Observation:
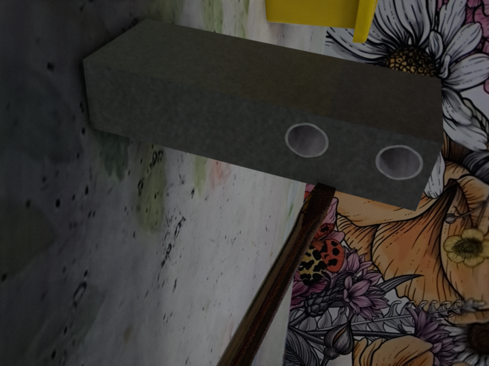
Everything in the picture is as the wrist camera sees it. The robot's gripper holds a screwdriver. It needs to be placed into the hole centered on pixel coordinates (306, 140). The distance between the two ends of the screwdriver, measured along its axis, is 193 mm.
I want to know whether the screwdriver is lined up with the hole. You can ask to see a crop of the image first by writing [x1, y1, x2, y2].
[240, 100, 430, 290]
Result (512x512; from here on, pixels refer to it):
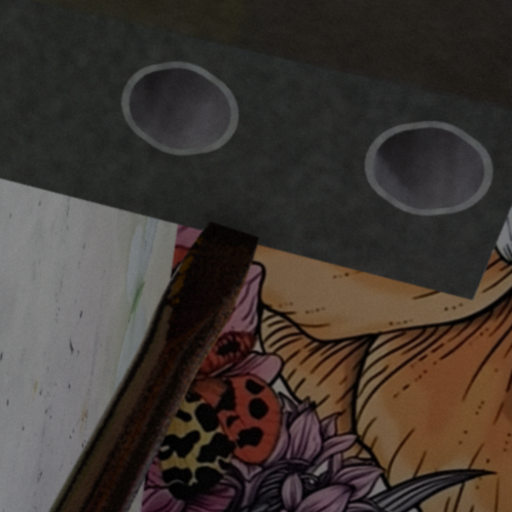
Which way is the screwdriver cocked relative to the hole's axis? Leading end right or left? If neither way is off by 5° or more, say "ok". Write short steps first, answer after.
Leading end at [233, 232]
30 mm back along its center line: [126, 439]
If it were straight, that would be at [170, 450]
The difference has a component of 45.7 px left
At about 12.9 px/mm, that's 45.7 / 12.9 = 3.5 mm
Its rear end leans asin(3.5 / 30) = 7° that way, so its leading end points right
So: right
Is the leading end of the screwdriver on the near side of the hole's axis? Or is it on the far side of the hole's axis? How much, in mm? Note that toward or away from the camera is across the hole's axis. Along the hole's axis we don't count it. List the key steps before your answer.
Leading end at [233, 232], hole at [179, 109]
Gap along the axis ≈ 16.4 mm
Pushed straight in, it lands at [259, 144]
Its miss has a component of 8.9 px to the far side
Scale that way ≈ 8.04 px/mm
Offset = 8.9 / 8.04 = 1.1 mm
So: far side, 1.1 mm
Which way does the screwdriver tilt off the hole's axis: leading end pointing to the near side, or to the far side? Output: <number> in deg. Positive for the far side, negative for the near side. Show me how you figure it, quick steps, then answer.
If it were straight, the screwdriver would be seen about 36° from end-on
It's seen about 38° from end-on
Its rear end leans 38 - 36 = 2° to the far side, so its leading end points to the near side
So: -2
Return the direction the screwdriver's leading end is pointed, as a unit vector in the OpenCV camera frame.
[0.41, -0.54, 0.73]
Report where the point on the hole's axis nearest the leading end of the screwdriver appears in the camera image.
[146, 193]
